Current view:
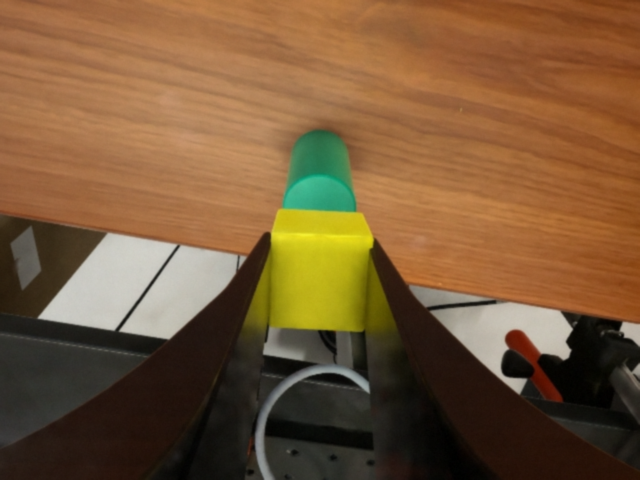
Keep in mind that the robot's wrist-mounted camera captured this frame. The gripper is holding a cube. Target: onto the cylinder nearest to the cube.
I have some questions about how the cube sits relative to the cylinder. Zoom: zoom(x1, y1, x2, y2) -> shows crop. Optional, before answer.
zoom(190, 140, 430, 380)
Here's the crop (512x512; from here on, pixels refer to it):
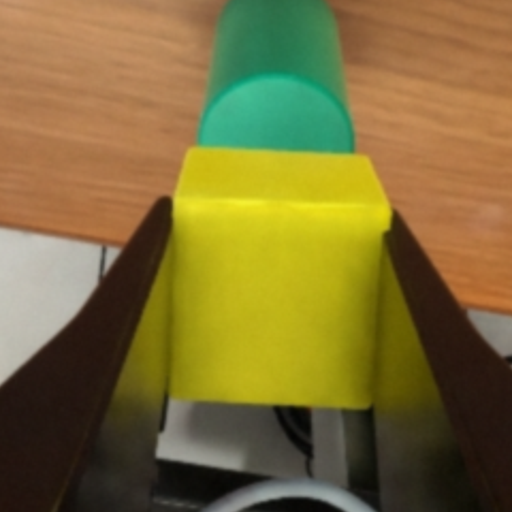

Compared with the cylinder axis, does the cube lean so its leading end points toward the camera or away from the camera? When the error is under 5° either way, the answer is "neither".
Away

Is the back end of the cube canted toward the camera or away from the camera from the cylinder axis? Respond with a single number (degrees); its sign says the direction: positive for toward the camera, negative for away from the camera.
12

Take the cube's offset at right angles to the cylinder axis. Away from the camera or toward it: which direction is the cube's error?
Away from the camera.

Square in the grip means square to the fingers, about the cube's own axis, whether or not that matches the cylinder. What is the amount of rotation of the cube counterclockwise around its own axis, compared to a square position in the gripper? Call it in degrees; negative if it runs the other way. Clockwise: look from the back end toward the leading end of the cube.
-1

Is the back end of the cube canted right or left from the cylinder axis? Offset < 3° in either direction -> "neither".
neither

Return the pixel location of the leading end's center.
[273, 239]

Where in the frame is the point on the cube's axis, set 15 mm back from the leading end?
[273, 272]

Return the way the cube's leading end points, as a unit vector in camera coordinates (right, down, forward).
[0.00, -0.30, 0.95]

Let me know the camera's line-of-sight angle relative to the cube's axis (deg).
19°

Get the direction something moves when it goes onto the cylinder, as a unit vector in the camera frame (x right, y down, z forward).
[0.01, -0.50, 0.87]

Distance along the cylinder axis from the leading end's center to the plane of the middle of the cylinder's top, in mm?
29 mm

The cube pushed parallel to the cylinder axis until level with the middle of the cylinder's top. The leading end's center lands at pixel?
[274, 159]
